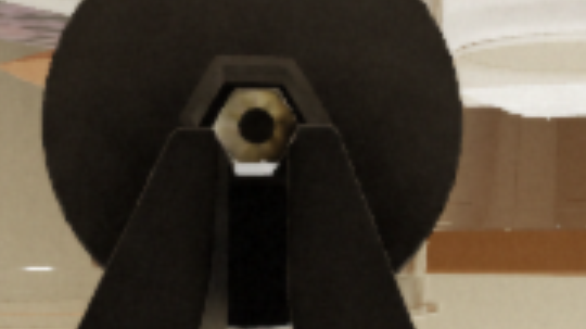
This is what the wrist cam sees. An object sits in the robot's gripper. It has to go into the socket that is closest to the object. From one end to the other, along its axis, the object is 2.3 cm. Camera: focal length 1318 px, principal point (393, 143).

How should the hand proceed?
Move the object 3 mm up in the image. Then guide it straight in.
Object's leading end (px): (253, 143)
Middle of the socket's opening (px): (256, 119)
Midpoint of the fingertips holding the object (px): (267, 138)
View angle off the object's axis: 3°
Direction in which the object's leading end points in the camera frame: [-0.12, 0.06, 0.99]
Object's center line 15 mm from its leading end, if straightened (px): (254, 130)
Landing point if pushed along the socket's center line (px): (252, 147)
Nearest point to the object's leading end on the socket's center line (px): (256, 115)
